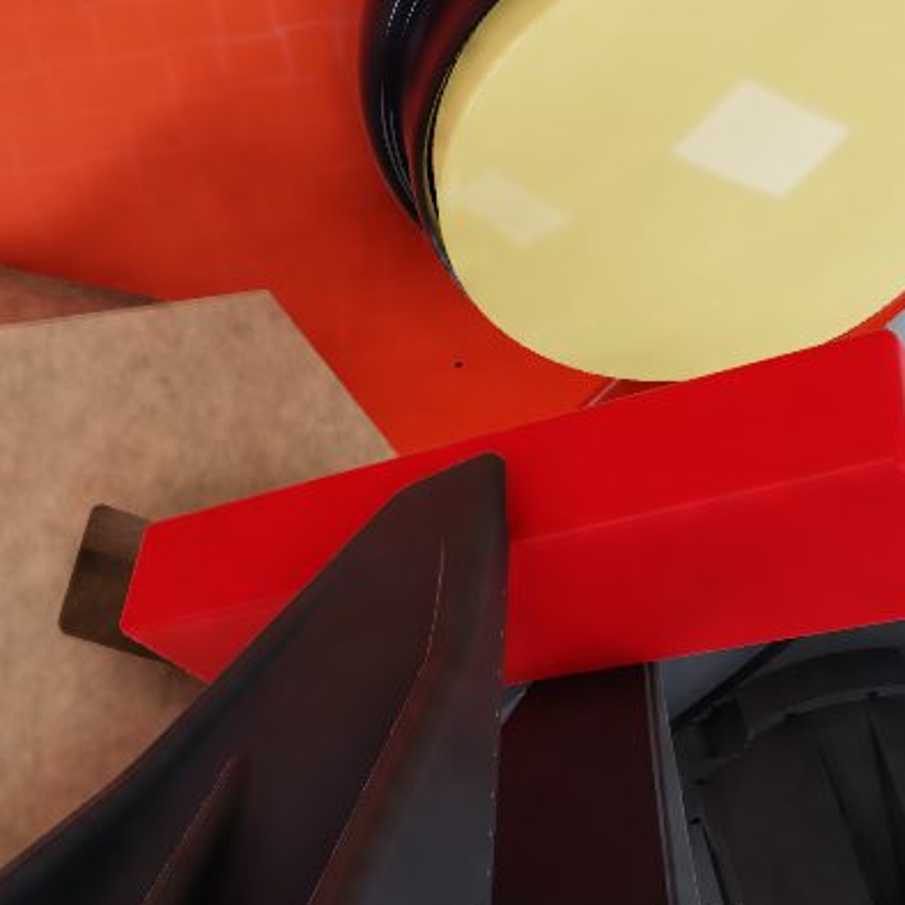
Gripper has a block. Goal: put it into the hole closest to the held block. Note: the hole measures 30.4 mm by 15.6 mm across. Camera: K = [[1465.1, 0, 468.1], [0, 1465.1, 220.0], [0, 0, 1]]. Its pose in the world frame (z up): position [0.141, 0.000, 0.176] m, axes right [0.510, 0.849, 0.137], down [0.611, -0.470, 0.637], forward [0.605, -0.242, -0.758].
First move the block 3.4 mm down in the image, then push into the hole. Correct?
Not yet. That move goes the wrong way. Tilt the block's tail end 2.3° down in the image and 20.2° towards the camera, pivoting on its leading end. Twist it 6.2° counterclockwise, as seen from its tail end. Move the block 3.4 mm up in the image. Then guide it straight in.

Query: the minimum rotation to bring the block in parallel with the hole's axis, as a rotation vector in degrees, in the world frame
[13, -4, 15]

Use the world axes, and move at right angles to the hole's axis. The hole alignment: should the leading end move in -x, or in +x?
-x

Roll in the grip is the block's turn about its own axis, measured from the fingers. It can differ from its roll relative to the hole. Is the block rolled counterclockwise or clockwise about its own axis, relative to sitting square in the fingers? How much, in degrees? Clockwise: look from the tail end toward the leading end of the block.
counterclockwise, 10.1°

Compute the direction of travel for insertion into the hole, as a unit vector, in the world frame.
[0.32, -0.82, -0.47]

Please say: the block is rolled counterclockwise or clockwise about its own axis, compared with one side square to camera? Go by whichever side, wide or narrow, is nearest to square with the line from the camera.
clockwise

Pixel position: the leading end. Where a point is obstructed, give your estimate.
(210, 626)

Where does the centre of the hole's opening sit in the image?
(187, 600)

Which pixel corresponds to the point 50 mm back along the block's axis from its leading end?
(572, 548)

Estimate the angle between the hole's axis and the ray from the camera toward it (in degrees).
26.9°

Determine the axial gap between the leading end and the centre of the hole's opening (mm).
5.5 mm

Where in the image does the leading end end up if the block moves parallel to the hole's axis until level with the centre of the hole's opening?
(189, 629)
